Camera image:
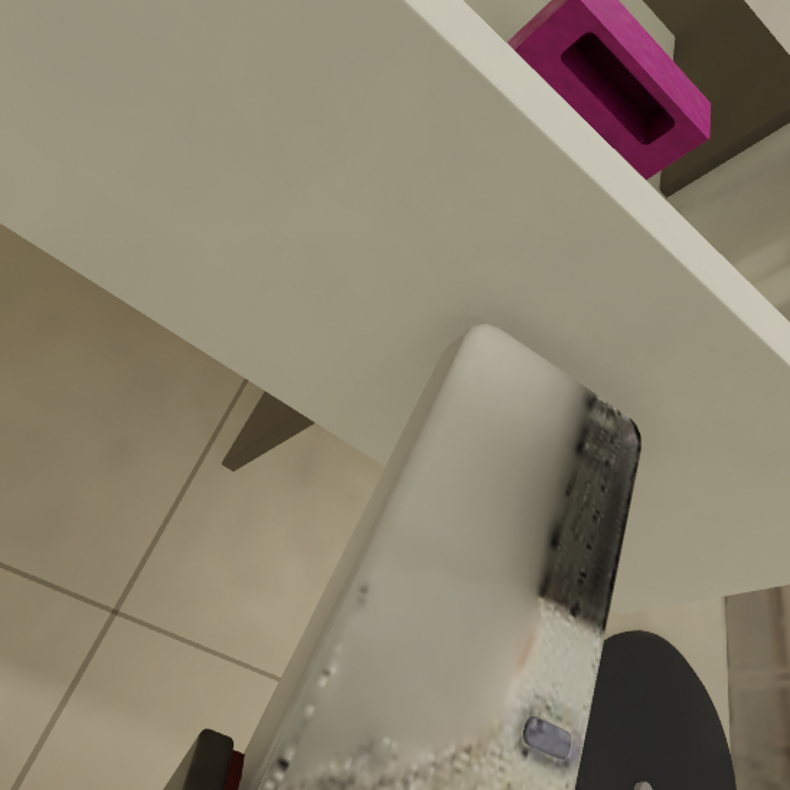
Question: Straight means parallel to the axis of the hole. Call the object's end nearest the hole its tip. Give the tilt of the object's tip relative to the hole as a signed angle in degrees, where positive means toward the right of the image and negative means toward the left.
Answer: +3.9°

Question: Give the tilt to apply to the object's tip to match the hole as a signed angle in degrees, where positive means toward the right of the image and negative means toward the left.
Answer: -3.9°

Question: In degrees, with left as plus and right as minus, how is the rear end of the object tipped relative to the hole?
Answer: +3.9°

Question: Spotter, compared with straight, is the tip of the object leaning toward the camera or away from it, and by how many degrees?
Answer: Toward the camera, 5.3°

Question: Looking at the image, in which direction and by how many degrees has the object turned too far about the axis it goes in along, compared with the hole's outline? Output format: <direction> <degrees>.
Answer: counterclockwise 8.8

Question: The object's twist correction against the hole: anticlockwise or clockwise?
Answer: The twist correction is clockwise.
